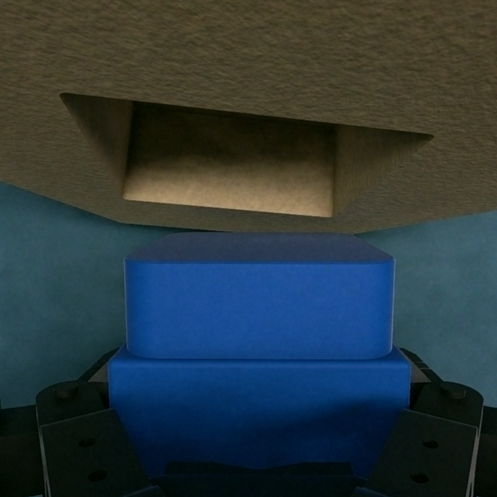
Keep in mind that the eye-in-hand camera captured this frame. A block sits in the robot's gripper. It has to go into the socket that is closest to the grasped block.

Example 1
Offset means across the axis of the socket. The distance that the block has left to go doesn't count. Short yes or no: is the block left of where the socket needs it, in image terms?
No

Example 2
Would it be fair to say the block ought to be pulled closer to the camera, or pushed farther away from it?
pulled

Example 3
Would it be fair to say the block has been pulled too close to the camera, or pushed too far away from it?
pushed

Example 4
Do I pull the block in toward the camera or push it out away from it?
Pull it in toward the camera, 14.1 mm.

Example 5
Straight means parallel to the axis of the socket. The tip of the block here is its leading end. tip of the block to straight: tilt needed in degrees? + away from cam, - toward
+18°

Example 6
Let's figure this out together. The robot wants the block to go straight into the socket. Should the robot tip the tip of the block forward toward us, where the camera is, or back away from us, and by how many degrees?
Back away from us, 18 degrees.

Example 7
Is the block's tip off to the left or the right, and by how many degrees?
The left, 4°

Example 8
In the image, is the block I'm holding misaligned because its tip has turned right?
No

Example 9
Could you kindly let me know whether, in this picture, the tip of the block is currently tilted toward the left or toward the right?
The tip is tilted toward the left.
